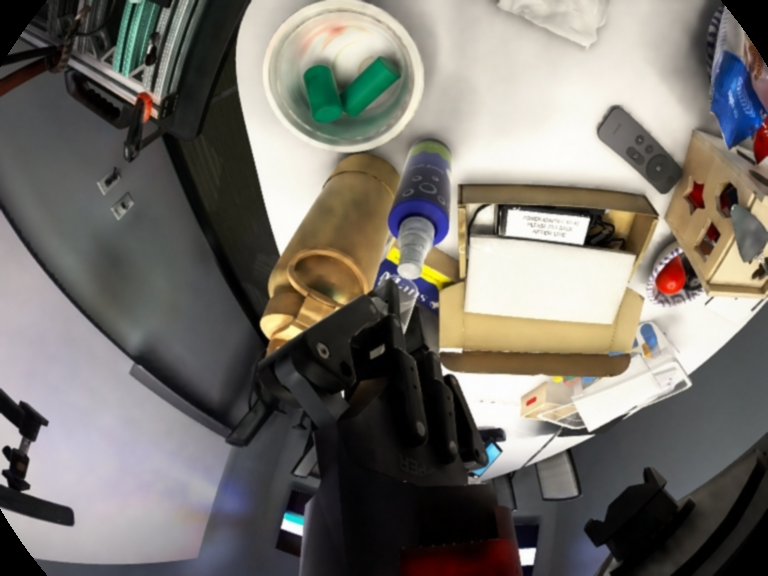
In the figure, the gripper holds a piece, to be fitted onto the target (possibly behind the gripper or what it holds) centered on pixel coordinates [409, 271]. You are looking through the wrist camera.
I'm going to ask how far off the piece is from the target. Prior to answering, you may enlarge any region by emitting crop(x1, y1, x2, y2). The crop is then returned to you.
crop(350, 240, 450, 340)
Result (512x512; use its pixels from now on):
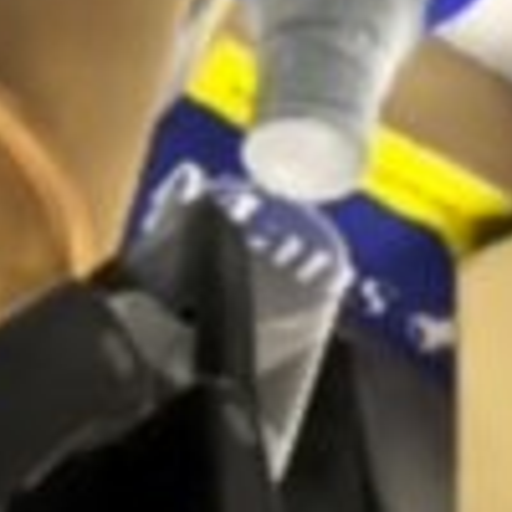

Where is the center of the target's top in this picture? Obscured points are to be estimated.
(304, 161)

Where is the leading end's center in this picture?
(245, 254)

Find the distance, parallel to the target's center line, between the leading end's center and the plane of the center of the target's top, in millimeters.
17.1 mm

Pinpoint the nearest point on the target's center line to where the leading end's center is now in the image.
(285, 255)

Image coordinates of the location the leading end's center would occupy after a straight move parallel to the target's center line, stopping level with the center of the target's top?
(266, 160)

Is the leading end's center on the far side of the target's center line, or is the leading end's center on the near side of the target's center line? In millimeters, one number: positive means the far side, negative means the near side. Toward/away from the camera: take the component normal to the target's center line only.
1.5

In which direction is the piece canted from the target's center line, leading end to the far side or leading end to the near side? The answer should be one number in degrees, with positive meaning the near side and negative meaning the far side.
-4

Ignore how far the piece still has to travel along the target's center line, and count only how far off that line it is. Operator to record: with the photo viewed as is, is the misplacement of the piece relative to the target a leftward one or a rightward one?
Leftward

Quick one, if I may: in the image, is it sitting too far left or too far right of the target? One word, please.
left
